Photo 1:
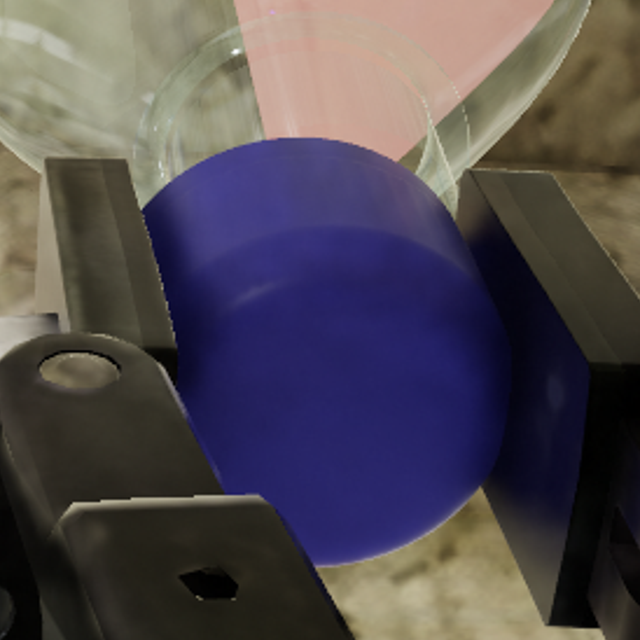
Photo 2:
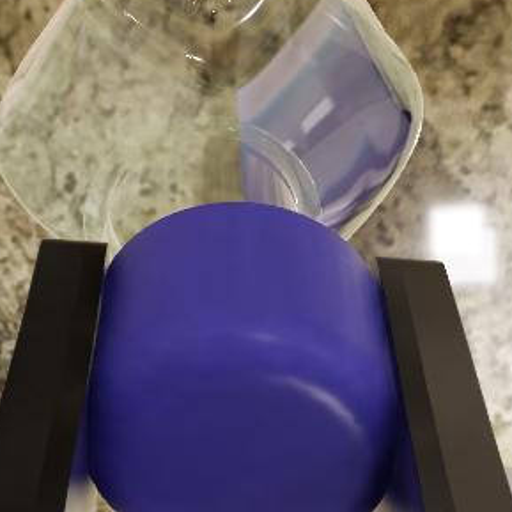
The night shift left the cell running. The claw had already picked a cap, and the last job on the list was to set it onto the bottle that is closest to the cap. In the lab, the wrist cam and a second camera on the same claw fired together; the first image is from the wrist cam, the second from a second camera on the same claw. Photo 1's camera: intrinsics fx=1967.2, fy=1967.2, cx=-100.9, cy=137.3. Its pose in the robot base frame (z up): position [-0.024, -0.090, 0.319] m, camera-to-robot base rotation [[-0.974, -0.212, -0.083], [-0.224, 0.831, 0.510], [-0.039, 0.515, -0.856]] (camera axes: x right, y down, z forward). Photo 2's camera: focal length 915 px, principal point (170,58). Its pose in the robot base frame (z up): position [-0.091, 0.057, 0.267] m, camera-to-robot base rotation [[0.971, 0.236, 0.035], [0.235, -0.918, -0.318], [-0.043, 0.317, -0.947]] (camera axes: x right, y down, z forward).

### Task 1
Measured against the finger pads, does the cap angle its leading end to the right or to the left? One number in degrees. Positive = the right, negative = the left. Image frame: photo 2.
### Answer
0
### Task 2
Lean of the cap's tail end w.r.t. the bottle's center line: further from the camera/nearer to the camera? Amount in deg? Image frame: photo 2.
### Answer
6 degrees further
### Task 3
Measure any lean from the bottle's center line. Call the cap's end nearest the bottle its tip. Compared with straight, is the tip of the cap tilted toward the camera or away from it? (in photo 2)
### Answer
The tip is tilted 6° toward the camera.
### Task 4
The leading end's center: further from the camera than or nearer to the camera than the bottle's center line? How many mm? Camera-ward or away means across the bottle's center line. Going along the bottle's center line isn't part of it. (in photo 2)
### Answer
0.6 mm nearer
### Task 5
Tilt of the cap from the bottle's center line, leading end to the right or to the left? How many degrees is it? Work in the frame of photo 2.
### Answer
1 degree right
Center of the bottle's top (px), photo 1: (321,246)
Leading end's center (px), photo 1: (285,300)
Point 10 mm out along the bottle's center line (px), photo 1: (338,312)
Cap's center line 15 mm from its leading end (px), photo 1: (316,393)
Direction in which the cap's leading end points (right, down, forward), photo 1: [0.02, -0.41, 0.91]
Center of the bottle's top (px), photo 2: (201,286)
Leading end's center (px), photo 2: (237,319)
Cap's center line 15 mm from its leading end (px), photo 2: (238,426)
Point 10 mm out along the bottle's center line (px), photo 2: (200,337)
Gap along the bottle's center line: 7.3 mm
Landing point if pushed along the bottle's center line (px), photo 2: (236,282)
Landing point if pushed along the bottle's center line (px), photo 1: (275,252)
